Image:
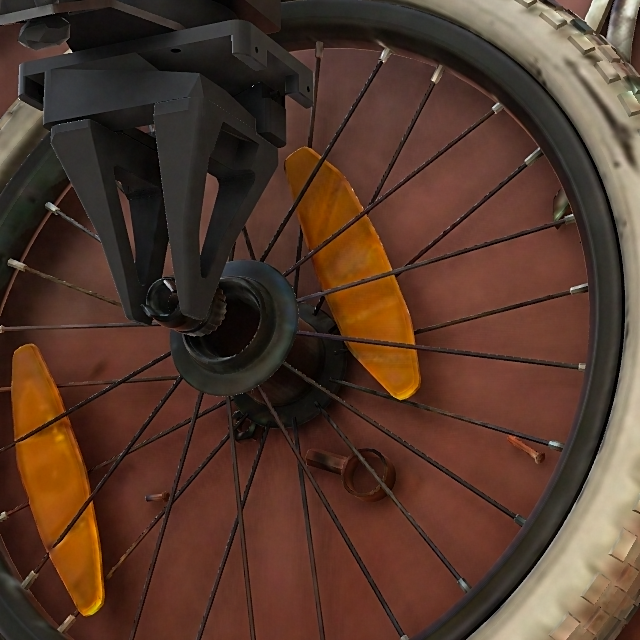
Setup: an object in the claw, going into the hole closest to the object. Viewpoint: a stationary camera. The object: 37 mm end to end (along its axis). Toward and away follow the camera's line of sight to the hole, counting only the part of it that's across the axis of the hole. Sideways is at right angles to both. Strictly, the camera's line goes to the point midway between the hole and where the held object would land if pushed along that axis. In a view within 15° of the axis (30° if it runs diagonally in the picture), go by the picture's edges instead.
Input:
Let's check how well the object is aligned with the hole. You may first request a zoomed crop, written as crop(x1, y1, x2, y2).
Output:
crop(110, 220, 260, 370)
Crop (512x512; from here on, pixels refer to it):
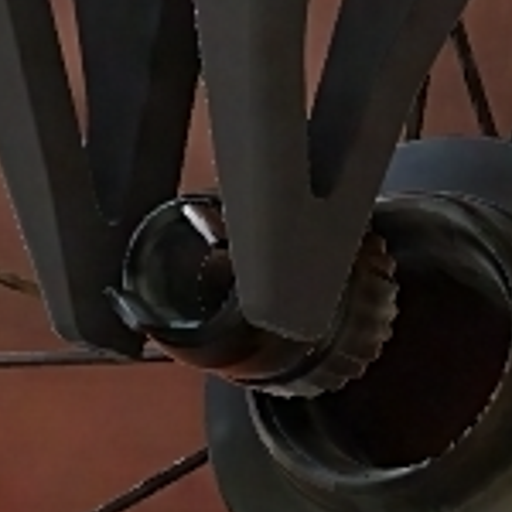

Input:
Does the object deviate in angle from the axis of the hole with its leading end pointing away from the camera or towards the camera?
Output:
Away
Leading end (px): (318, 299)
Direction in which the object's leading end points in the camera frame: [0.41, 0.09, 0.91]
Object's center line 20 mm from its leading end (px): (235, 282)

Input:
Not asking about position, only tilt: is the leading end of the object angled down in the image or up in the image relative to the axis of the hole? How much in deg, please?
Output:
11.2° up

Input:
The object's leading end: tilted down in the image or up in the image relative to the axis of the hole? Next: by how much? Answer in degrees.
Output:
11.2° up
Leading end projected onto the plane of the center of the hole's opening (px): (350, 322)
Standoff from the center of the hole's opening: 8.0 mm
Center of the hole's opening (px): (383, 339)

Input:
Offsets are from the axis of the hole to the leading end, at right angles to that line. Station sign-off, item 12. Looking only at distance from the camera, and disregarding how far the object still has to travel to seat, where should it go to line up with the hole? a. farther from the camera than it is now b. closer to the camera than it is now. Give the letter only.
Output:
b

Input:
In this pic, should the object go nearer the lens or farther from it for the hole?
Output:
Nearer
